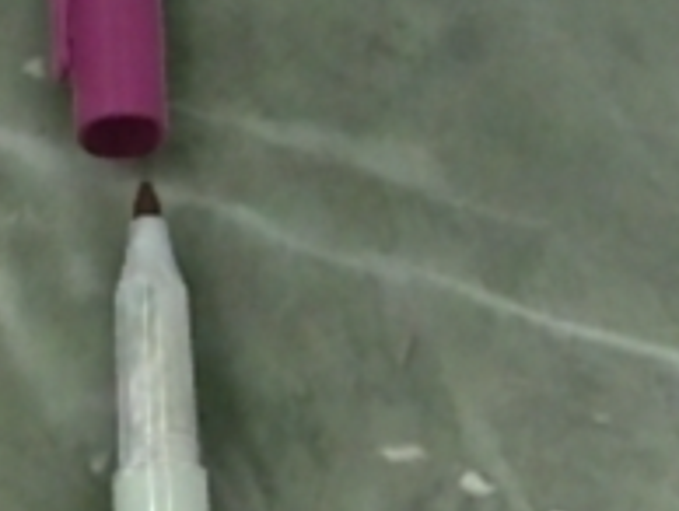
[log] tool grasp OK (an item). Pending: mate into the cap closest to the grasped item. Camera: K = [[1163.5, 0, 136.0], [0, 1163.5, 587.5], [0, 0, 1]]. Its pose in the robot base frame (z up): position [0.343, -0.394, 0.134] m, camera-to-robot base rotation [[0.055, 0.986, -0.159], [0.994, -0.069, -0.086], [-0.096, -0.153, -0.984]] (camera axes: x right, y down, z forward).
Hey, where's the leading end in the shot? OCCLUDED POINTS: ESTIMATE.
[145, 181]
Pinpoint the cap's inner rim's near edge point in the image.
[120, 115]
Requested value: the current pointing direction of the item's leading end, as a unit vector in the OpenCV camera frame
[-0.04, -0.98, 0.22]
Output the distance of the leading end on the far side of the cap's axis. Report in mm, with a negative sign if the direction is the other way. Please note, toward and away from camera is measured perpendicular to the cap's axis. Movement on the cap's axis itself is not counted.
-4
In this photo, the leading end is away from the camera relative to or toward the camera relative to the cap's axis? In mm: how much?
Toward, 4 mm
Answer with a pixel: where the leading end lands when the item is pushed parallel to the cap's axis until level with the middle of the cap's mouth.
[141, 115]
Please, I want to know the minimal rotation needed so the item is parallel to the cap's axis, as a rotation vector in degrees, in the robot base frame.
[0, 4, 1]
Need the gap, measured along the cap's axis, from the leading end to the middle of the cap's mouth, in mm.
8 mm
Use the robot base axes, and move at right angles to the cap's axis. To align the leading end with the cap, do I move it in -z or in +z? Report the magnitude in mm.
-z, 4 mm
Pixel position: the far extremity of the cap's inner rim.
[123, 158]
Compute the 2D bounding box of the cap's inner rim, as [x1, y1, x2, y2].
[82, 115, 160, 158]
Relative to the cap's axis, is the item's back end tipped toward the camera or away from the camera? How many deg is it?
Toward, 4°
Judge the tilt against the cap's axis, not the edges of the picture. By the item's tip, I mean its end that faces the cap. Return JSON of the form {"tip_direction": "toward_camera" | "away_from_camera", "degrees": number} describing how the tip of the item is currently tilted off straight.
{"tip_direction": "away_from_camera", "degrees": 4}
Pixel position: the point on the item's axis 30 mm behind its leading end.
[157, 430]
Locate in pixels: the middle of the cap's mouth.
[121, 137]
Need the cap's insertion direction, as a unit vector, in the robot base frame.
[-1.00, 0.00, 0.00]
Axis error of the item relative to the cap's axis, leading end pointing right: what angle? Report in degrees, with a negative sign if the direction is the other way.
1
